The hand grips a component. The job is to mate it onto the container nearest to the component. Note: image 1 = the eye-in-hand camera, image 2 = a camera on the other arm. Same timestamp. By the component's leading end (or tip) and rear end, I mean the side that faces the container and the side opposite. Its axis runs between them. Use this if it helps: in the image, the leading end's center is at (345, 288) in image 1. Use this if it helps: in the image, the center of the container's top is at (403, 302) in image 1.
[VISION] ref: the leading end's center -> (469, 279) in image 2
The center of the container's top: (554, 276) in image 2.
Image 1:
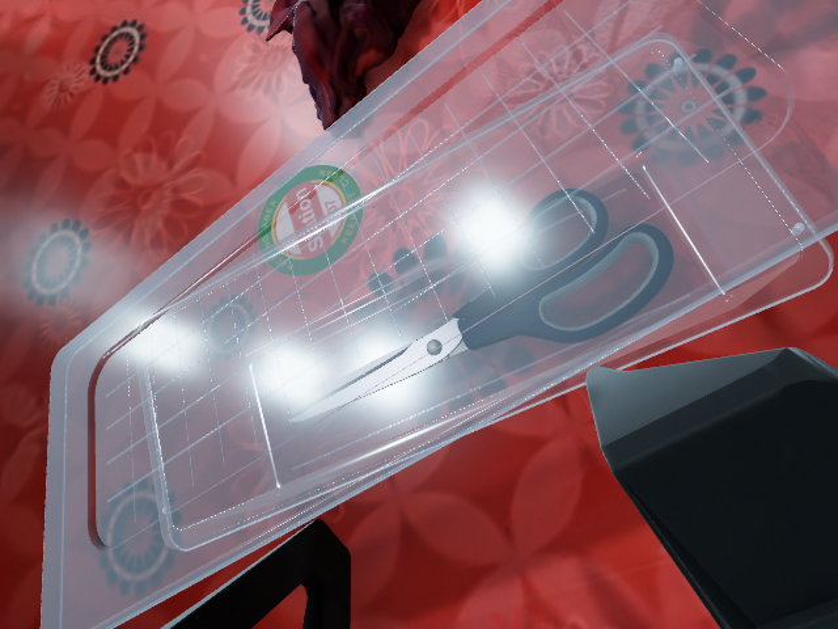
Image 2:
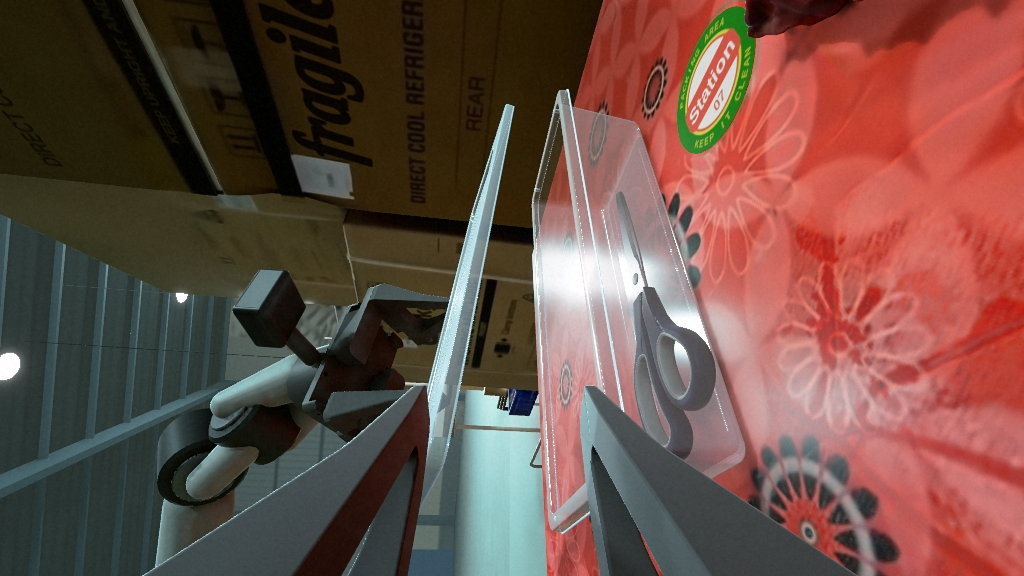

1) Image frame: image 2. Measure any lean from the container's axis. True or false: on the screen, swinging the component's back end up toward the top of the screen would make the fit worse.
True

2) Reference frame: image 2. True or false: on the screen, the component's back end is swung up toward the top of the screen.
True

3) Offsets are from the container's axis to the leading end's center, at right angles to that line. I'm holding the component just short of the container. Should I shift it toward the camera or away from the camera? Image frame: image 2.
I should shift it toward the camera.

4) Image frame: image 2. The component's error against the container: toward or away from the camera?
Away

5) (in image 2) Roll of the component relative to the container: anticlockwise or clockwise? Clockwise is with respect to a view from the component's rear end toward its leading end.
anticlockwise

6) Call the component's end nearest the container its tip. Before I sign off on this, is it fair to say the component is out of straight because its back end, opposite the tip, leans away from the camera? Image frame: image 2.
No

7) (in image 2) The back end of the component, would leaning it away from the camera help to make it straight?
Yes
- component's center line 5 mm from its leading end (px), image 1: (335, 282)
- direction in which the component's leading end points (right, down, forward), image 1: [0.50, 0.32, 0.81]
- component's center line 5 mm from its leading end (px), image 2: (462, 277)
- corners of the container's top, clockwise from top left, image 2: (559, 84), (617, 476), (548, 534), (531, 201)
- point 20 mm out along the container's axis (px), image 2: (524, 274)
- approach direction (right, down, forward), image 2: [0.99, 0.09, 0.12]
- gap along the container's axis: 55 mm
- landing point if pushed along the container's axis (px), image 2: (550, 286)
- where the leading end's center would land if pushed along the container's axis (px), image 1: (409, 328)

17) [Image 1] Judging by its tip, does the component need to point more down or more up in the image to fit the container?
up

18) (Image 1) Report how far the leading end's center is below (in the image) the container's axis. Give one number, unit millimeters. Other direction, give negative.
11

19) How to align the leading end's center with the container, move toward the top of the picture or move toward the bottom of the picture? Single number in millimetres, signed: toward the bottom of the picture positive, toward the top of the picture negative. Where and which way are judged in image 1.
-11
